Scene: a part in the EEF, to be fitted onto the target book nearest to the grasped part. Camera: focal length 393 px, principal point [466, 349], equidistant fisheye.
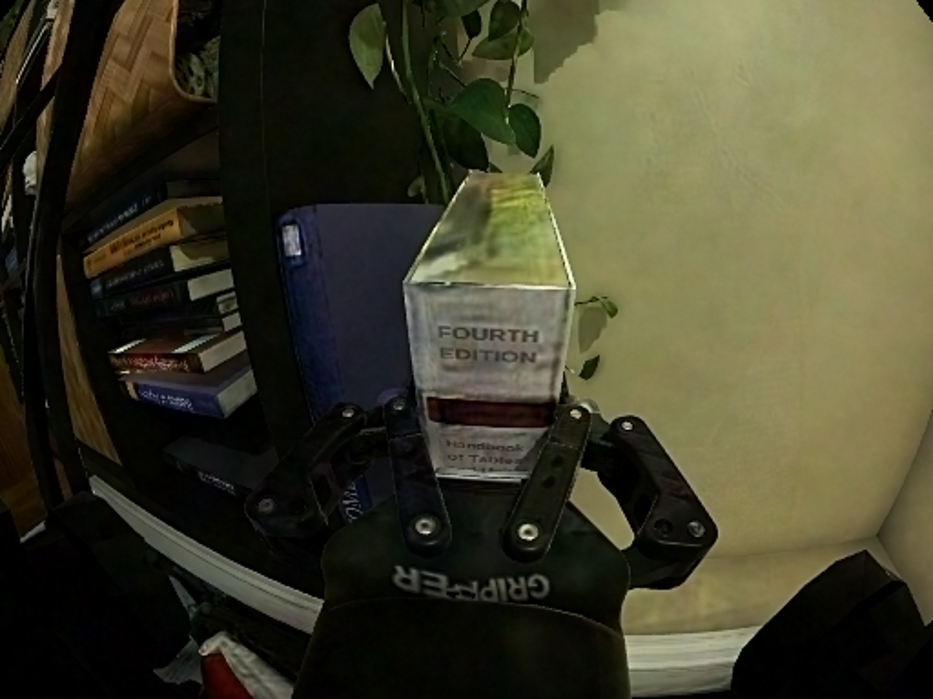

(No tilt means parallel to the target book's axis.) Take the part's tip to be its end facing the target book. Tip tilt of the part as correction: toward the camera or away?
As correction, the tip should be tilted 11° away from the camera.

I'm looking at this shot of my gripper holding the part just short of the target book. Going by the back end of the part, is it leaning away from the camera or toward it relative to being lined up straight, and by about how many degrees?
Away from the camera, 11°

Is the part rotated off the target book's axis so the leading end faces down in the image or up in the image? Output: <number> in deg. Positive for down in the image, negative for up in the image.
-1

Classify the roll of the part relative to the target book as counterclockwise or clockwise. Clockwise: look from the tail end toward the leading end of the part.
Counterclockwise

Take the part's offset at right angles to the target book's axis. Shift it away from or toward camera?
Away

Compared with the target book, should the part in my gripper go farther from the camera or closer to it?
It should go farther from the camera.
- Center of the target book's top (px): [424, 376]
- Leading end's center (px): [457, 376]
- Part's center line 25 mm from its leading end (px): [494, 378]
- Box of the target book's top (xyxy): [320, 202, 470, 578]
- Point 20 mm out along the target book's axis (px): [448, 377]
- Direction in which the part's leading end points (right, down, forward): [-0.99, -0.05, 0.10]
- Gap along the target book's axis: 36 mm
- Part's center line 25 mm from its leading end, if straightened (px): [493, 377]
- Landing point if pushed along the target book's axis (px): [409, 374]
